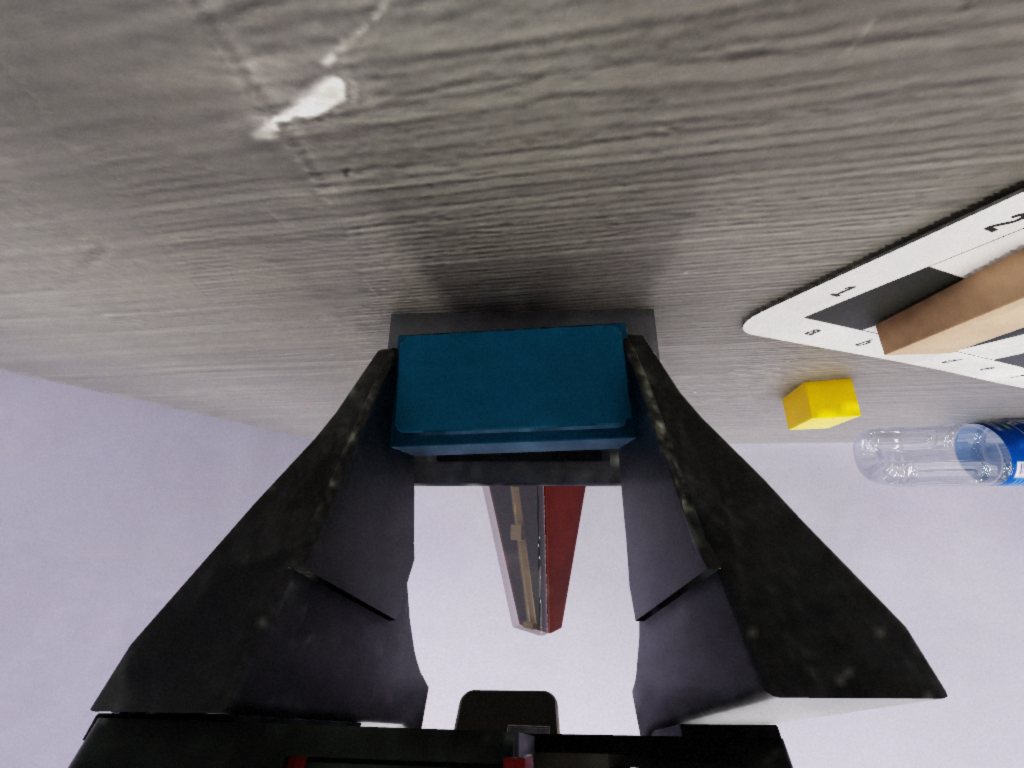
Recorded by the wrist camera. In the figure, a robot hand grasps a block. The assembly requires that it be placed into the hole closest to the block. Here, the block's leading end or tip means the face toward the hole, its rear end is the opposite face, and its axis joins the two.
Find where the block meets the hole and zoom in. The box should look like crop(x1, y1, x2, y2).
crop(370, 190, 740, 560)
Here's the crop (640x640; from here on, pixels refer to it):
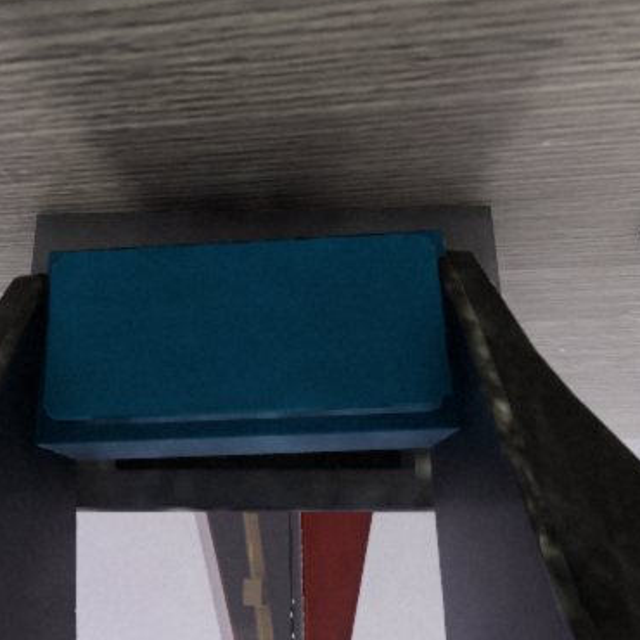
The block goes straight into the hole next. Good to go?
Yes. It's lined up and straight, so guide it straight in.
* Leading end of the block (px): (251, 366)
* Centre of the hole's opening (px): (255, 389)
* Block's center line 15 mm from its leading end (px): (246, 341)
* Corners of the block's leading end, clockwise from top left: (84, 294), (419, 277), (440, 447), (75, 460)
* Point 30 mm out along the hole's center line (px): (250, 353)
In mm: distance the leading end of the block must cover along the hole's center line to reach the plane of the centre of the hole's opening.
Hard to tell from nearly end-on: about 15 to 30 mm. A side view would settle it.
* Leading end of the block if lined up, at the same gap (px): (252, 365)
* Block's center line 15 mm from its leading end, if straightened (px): (248, 344)
